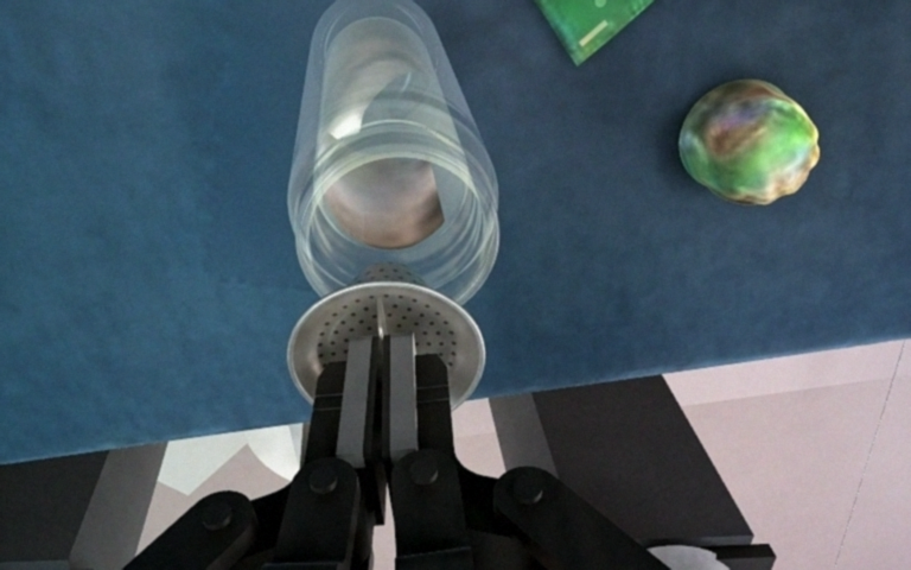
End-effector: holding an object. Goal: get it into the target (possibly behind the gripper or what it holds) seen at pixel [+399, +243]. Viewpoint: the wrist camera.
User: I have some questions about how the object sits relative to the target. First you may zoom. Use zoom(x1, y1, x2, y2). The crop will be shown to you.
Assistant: zoom(120, 50, 550, 480)
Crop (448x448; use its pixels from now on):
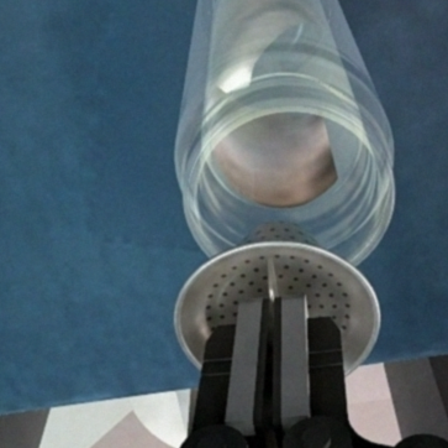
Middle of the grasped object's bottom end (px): (279, 253)
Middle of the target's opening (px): (291, 201)
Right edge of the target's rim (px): (384, 192)
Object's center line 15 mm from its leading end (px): (278, 291)
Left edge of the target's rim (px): (196, 211)
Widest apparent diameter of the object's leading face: 84 px
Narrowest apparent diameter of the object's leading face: 67 px
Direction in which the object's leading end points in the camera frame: [-0.06, -0.59, 0.81]
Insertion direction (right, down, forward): [-0.12, -0.50, 0.86]
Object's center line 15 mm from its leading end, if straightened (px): (282, 286)
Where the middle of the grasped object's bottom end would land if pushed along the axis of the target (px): (277, 230)

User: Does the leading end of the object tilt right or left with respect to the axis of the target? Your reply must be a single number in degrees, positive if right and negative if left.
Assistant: +4

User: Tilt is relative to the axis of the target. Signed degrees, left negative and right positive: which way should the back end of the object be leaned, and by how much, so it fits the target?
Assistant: +4°

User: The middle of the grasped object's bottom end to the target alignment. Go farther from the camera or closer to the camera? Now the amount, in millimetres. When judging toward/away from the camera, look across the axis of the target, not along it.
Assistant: Closer, 8.3 mm

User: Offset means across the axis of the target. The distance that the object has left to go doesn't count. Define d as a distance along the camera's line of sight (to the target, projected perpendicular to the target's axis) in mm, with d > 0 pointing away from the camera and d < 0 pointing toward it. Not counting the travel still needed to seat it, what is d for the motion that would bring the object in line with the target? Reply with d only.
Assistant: -8.3
